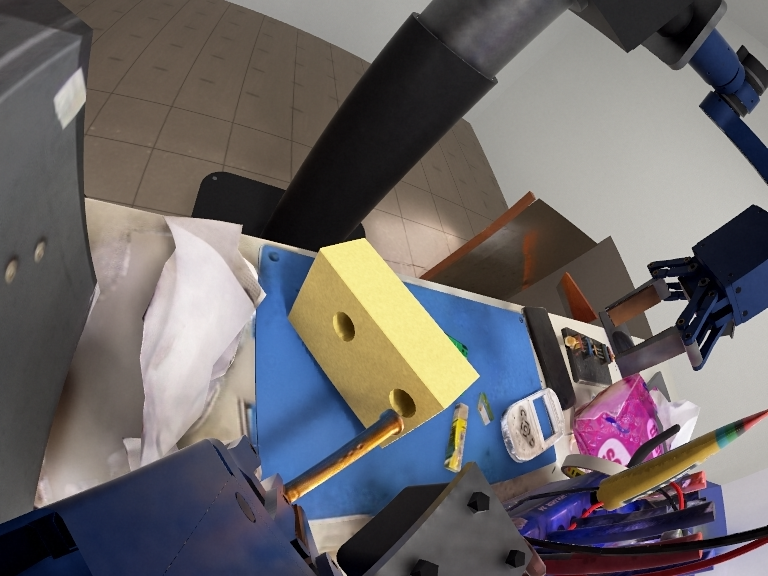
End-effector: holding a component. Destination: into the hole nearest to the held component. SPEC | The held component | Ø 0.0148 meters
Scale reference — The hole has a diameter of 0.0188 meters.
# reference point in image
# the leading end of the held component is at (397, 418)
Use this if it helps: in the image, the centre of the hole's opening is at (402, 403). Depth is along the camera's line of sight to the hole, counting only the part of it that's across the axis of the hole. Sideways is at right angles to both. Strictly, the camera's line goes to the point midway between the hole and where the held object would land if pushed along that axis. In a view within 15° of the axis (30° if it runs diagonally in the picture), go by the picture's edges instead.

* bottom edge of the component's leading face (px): (405, 429)
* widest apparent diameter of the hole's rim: 33 px
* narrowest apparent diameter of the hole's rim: 21 px
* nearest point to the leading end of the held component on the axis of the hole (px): (393, 410)
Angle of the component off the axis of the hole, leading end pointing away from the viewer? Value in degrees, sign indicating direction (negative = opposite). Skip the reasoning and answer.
-11
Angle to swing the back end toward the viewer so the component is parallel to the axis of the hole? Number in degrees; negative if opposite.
11
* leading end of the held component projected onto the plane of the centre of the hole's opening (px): (405, 411)
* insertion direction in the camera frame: [0.65, -0.26, 0.71]
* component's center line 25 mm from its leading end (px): (362, 443)
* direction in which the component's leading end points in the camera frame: [0.73, -0.36, 0.58]
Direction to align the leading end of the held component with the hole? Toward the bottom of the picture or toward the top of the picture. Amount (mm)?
5.0 mm up
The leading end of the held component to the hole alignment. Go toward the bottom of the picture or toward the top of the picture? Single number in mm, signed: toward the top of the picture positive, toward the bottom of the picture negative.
5.0
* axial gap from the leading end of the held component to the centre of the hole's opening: 7.7 mm
